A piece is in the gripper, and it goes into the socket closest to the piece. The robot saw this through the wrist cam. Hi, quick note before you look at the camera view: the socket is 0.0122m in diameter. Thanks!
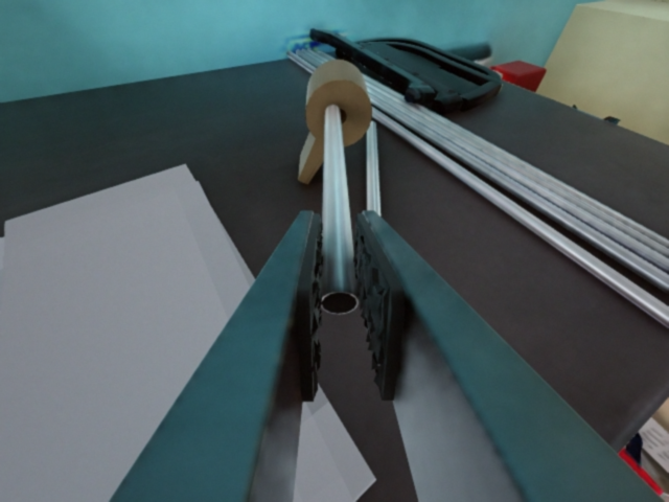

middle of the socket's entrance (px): (338, 116)
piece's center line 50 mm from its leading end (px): (333, 138)
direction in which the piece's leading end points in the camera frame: [-0.02, -0.69, 0.72]
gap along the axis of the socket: 3 mm
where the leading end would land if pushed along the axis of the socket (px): (332, 110)

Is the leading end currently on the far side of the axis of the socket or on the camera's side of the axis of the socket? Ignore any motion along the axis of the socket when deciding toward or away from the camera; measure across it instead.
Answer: camera's side

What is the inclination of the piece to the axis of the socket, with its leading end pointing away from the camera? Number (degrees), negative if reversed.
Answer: 7
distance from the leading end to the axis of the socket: 7 mm
